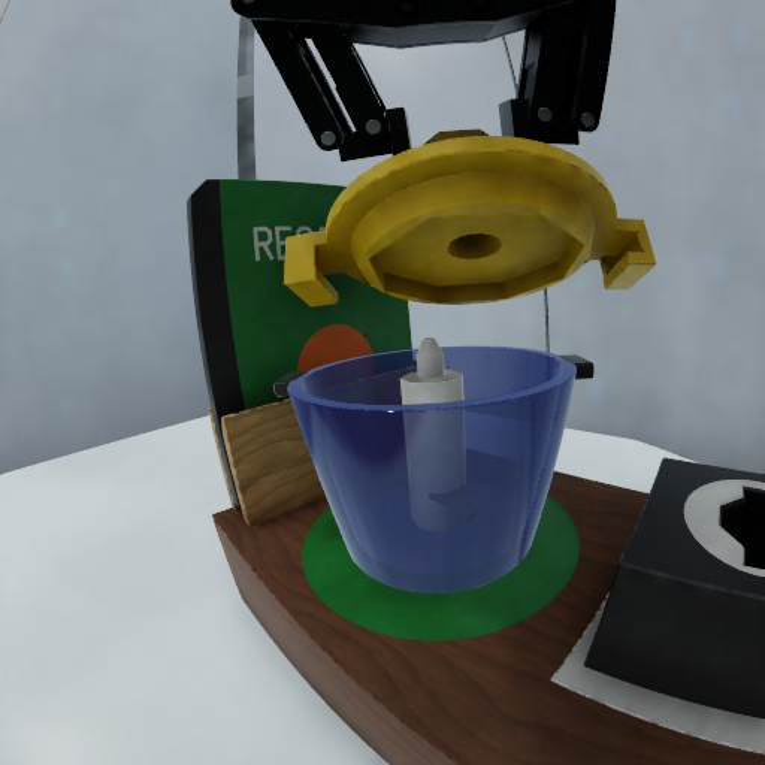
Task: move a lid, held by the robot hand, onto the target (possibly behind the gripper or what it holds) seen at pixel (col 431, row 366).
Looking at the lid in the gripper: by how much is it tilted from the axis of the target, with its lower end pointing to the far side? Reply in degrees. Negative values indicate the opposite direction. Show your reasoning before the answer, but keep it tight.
If it were straight, the lid would be seen about 92° from end-on
It's seen about 112° from end-on
Its tail end leans 112 - 92 = 20° to the far side, so its lower end points to the near side
=> -20
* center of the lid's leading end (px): [478, 280]
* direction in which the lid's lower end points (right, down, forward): [0.04, 0.99, -0.14]
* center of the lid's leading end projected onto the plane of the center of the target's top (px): [484, 363]
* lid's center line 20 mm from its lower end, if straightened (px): [470, 195]
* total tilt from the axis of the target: 21°
